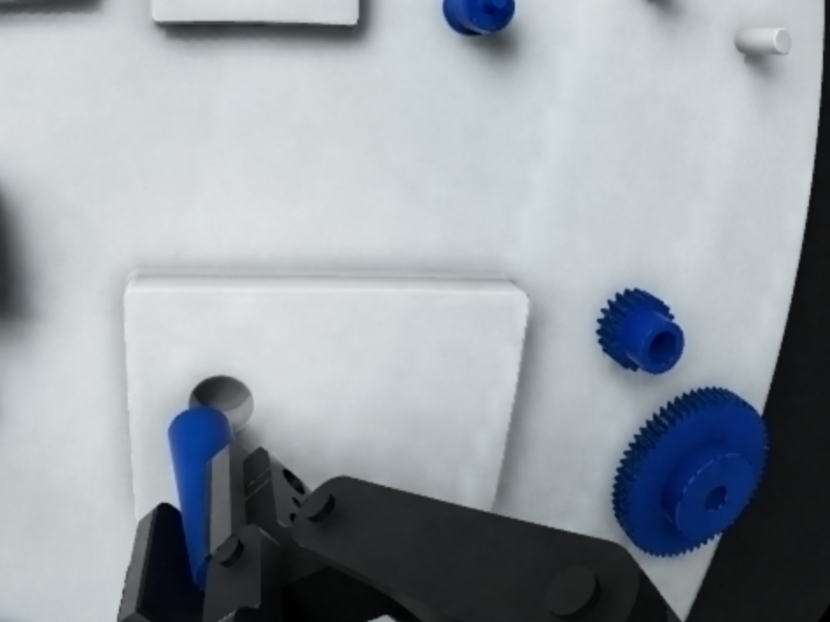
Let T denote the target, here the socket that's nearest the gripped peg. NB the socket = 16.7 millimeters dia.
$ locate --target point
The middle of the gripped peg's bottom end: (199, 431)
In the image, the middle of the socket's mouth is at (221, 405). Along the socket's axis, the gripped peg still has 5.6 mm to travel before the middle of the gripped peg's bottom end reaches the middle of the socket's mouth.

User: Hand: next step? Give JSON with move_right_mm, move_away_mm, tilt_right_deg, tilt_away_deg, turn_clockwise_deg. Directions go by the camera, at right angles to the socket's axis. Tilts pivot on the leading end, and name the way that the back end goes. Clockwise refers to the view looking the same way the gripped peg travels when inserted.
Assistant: {"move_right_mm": 5.4, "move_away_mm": -4.9, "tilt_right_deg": -10, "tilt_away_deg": -9, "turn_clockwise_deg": 0}
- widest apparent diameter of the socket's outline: 65 px
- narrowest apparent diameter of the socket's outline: 58 px
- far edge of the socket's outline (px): (219, 434)
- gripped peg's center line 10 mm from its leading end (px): (204, 456)
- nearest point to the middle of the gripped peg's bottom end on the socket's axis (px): (221, 415)
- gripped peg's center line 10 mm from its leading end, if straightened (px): (197, 450)
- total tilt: 14°
